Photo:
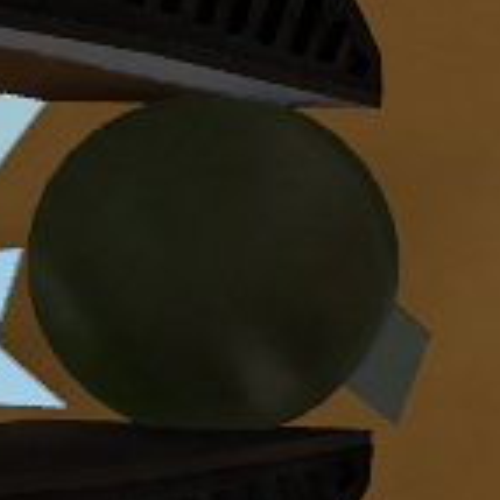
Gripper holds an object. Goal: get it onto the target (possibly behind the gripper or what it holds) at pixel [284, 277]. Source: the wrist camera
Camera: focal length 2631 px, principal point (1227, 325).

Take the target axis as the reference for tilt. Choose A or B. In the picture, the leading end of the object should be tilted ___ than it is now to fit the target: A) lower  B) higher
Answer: A
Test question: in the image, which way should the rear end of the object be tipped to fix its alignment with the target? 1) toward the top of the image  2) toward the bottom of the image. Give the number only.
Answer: 1
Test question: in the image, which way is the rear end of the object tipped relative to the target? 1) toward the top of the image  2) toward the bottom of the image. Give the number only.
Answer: 2
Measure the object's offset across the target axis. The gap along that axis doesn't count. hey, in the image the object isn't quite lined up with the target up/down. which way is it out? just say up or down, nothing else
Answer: up
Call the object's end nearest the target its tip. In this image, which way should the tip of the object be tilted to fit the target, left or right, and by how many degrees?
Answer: Left, 4 degrees
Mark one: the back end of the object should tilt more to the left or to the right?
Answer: right
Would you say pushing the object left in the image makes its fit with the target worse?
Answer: Yes
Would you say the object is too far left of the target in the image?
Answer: Yes
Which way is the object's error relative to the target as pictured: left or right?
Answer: Left
